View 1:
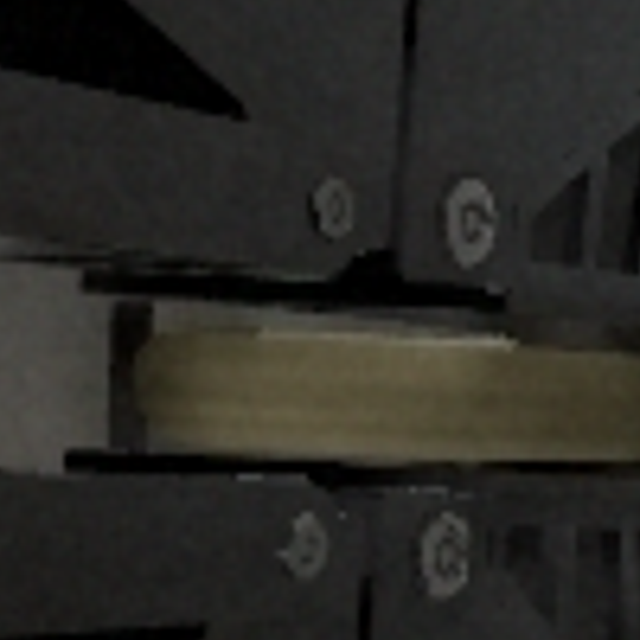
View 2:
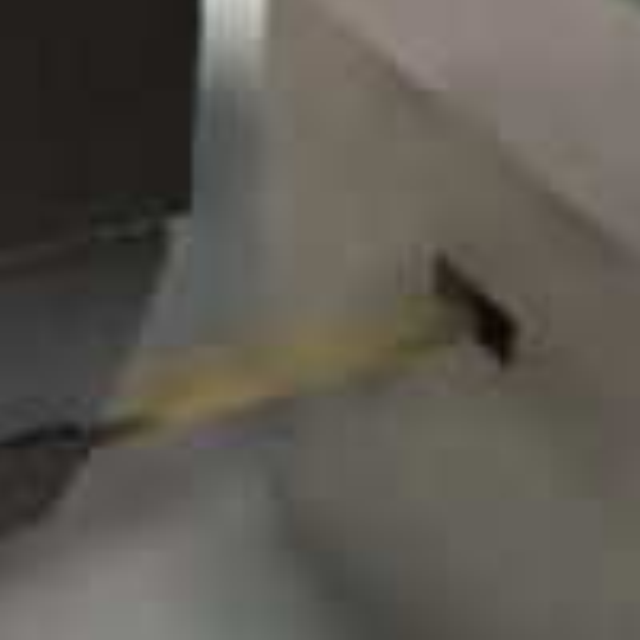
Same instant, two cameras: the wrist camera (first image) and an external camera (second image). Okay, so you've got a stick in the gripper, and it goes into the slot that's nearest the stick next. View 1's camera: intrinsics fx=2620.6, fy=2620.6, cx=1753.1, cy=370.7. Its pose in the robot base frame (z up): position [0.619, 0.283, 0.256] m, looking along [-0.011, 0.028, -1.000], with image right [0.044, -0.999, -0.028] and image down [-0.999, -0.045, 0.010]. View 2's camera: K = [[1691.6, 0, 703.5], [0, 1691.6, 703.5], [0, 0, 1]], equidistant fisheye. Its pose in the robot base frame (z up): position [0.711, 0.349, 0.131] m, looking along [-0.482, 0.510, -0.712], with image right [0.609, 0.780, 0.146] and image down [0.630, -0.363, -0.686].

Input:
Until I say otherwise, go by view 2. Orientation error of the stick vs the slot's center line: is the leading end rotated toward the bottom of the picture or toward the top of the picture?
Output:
Down
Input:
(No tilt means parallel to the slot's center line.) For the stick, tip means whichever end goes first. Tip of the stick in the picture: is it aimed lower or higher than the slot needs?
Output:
lower
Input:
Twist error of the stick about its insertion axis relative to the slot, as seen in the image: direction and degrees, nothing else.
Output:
counterclockwise 16°
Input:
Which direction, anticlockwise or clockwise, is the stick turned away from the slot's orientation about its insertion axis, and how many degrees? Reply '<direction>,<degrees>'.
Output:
anticlockwise,16
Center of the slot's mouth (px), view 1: (129, 384)
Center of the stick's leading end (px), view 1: (140, 383)
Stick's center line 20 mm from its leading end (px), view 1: (381, 396)
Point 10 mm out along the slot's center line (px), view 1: (253, 390)
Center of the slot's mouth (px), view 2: (472, 309)
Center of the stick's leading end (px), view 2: (464, 312)
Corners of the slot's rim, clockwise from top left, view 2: (435, 249), (516, 322), (511, 372), (432, 298)
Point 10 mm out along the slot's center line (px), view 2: (370, 340)
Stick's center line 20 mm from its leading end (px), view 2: (252, 368)
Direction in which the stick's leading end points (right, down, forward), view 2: [0.78, -0.33, 0.54]
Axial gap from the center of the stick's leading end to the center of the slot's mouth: 1 mm
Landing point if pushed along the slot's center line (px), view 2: (473, 309)
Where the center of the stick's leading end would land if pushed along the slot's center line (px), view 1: (128, 383)
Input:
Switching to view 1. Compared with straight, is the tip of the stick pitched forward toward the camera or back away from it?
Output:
The tip is pitched back away from the camera.
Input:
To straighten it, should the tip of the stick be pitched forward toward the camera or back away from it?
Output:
The tip should be pitched forward toward the camera.
